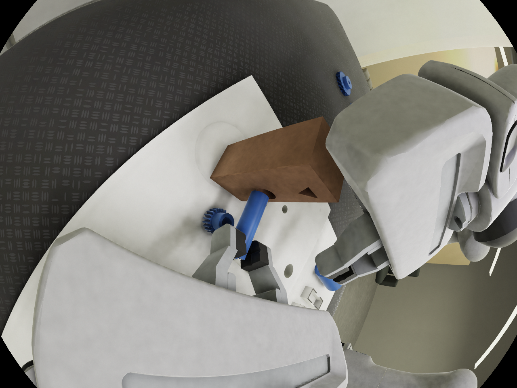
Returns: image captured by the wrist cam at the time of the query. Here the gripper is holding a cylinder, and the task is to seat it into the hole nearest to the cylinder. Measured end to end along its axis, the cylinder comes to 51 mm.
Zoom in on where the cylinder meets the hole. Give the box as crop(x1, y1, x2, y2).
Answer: crop(210, 160, 310, 260)
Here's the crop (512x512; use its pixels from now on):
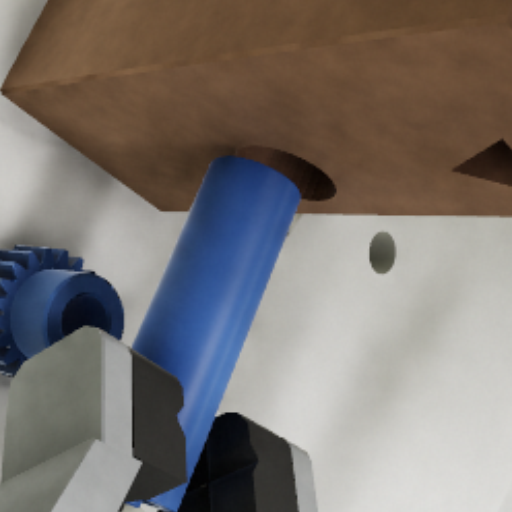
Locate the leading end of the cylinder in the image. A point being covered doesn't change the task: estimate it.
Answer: [256, 177]
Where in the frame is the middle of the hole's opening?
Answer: [284, 174]
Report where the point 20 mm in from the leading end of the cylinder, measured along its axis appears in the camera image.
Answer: [206, 298]
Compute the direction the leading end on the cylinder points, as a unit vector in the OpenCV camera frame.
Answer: [0.36, -0.86, 0.37]
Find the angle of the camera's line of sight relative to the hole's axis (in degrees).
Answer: 68°
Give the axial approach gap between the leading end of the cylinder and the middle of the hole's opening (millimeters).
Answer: 2 mm
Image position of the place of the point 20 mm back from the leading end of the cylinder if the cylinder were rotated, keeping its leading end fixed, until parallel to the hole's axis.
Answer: [205, 298]
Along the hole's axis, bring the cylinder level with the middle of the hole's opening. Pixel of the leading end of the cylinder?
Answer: [260, 167]
